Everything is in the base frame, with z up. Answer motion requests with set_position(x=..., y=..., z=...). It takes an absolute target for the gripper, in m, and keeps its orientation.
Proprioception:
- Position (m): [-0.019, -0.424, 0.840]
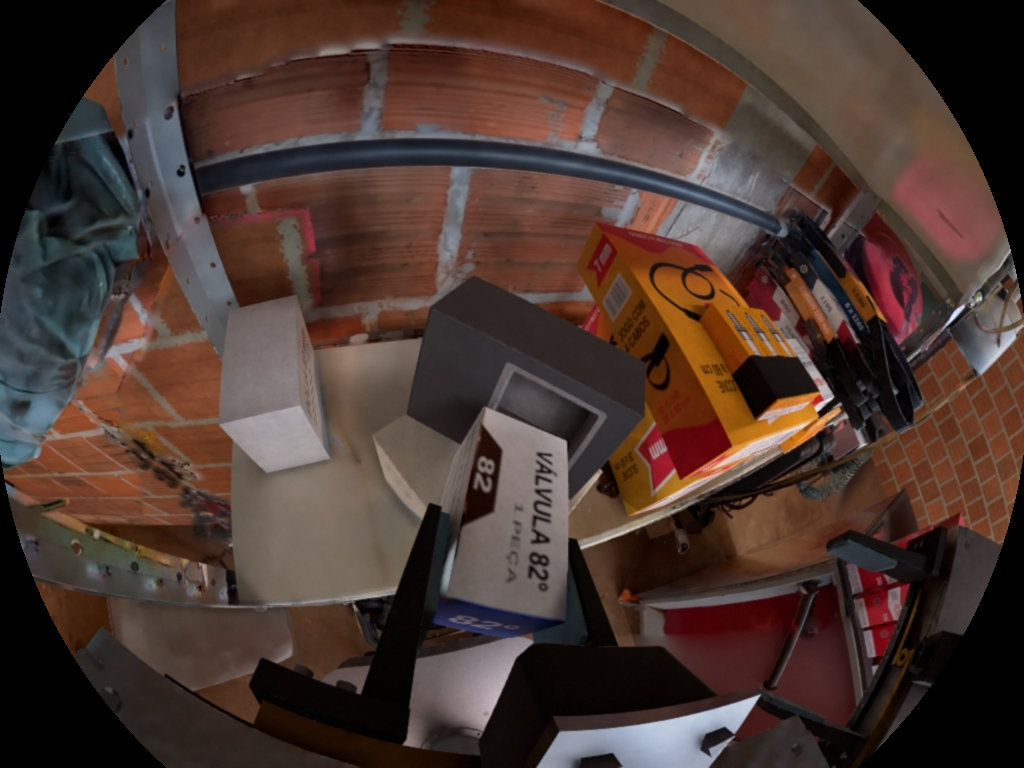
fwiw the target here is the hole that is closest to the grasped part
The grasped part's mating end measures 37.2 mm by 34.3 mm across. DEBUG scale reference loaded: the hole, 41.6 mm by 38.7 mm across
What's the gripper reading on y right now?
-0.424
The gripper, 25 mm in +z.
set_position(x=-0.019, y=-0.424, z=0.865)
